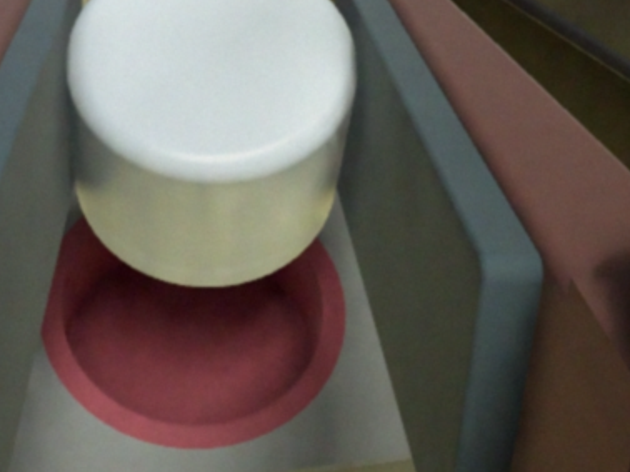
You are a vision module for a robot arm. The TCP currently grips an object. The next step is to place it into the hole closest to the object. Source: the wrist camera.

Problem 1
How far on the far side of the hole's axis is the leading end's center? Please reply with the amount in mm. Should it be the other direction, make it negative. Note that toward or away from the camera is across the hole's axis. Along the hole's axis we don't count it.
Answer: 1.7
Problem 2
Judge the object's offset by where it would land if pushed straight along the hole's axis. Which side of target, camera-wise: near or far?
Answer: Far.
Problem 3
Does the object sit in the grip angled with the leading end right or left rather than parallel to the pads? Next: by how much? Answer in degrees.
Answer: 0 degrees
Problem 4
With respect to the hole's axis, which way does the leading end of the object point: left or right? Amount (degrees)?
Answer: right, 1 degree
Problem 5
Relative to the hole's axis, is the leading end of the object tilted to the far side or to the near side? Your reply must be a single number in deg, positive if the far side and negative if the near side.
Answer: 4
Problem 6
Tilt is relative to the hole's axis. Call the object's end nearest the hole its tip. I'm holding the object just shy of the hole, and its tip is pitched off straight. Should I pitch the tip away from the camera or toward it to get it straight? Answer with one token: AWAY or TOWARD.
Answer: TOWARD
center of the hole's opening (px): (192, 301)
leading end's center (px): (205, 171)
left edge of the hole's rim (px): (62, 290)
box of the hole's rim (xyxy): [61, 194, 322, 425]
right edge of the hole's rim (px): (323, 312)
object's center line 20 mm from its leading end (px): (212, 47)
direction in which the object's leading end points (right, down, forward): [-0.01, 0.57, 0.82]
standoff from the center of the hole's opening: 23.3 mm
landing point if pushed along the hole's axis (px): (195, 288)
